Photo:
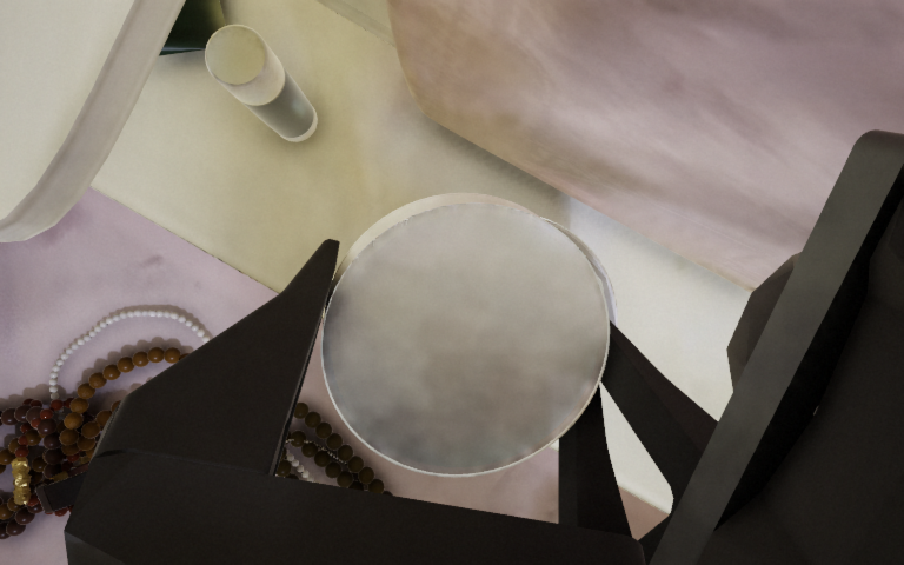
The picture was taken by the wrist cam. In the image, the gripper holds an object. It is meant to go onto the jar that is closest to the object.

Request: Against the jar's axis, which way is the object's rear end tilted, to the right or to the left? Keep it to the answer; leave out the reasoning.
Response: right
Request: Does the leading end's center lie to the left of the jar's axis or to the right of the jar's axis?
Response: left
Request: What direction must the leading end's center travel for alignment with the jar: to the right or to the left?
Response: right
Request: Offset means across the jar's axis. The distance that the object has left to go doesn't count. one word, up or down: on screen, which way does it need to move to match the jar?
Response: down
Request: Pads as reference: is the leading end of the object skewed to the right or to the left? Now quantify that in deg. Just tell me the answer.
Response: 0°
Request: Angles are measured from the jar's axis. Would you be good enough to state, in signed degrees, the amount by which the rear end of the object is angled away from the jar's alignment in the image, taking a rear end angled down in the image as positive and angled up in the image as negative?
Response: +14°
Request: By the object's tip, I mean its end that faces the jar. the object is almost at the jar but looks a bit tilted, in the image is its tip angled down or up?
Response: its tip is angled up.
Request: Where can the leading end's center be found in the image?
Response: (458, 324)
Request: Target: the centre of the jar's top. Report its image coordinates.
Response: (515, 325)
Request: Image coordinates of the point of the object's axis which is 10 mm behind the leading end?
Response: (465, 339)
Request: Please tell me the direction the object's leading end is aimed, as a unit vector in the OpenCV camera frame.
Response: [-0.15, -0.26, 0.95]
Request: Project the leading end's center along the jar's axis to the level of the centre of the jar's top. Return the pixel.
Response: (454, 316)
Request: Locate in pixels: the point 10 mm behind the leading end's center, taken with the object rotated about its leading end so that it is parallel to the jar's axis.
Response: (461, 329)
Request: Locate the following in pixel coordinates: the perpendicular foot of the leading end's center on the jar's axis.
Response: (530, 335)
